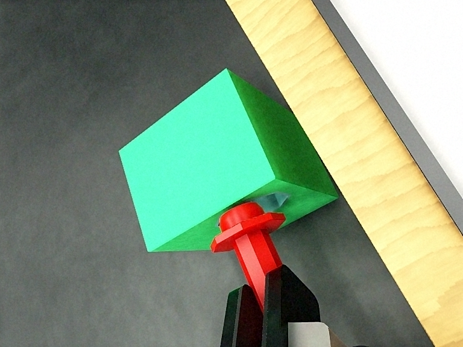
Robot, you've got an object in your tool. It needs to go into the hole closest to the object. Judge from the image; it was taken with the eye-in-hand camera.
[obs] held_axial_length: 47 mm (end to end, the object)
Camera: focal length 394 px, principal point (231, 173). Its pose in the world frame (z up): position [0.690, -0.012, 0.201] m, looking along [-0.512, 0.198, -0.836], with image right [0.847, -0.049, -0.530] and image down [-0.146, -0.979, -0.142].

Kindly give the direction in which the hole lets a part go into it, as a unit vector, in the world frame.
[-0.36, 0.93, 0.00]

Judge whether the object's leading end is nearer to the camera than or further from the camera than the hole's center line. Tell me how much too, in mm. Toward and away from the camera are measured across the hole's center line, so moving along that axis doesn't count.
nearer, 15.9 mm

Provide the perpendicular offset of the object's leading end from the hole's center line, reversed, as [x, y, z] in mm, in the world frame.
[-2.0, -0.8, -16.6]

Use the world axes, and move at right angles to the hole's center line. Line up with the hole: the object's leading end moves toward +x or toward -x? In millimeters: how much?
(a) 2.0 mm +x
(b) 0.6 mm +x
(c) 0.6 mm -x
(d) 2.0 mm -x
d

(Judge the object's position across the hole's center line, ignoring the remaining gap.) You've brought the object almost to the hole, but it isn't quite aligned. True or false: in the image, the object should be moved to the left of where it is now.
False

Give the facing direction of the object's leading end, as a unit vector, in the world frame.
[-0.37, 0.93, 0.04]

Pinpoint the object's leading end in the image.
(238, 211)

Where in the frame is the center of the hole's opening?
(252, 210)

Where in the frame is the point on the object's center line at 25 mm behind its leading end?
(265, 272)

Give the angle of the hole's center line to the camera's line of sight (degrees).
75 degrees

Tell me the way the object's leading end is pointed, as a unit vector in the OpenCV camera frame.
[-0.38, -0.86, 0.34]

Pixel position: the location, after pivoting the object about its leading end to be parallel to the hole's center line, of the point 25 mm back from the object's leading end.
(263, 273)

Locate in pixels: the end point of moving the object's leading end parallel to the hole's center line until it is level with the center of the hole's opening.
(236, 205)
